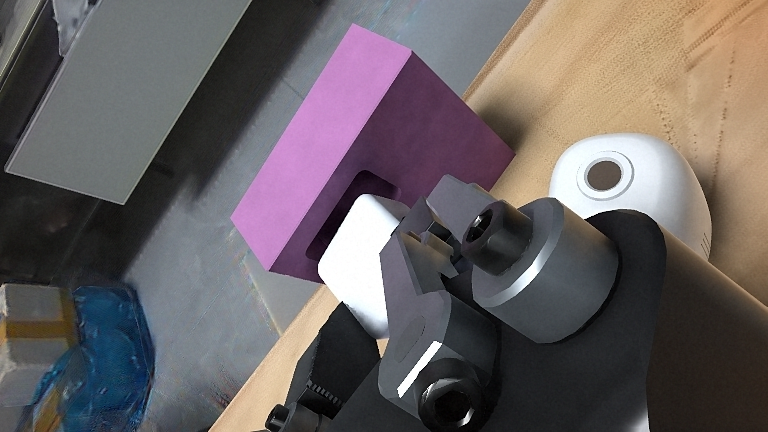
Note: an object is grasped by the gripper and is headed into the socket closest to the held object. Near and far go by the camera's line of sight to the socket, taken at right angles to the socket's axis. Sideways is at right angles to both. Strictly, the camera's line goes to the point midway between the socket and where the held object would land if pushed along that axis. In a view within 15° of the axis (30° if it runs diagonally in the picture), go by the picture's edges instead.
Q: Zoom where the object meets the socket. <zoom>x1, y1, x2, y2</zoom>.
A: <zoom>260, 140, 460, 340</zoom>
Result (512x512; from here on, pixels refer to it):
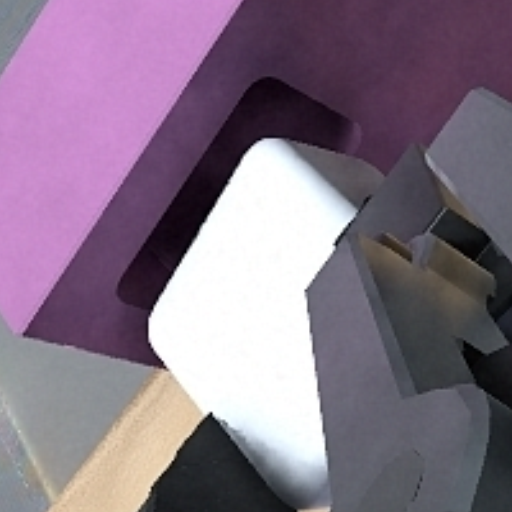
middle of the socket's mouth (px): [243, 211]
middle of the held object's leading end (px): [247, 237]
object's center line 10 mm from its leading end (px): [286, 280]
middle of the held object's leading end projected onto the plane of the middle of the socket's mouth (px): [234, 224]
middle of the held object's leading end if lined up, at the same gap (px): [257, 224]
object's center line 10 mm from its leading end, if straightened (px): [286, 276]
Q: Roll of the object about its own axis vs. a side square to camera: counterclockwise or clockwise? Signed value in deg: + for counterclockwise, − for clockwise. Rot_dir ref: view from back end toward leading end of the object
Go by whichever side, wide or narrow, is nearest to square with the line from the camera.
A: +25
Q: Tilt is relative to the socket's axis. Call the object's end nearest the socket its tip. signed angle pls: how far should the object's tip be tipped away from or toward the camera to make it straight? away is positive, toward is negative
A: +4°
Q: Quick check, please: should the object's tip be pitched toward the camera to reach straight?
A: No
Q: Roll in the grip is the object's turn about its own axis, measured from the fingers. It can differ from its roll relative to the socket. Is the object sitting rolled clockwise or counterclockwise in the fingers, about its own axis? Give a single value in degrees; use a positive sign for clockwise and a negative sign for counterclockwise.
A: -7
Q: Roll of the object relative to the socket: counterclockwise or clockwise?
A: counterclockwise
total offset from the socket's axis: 2.3 mm
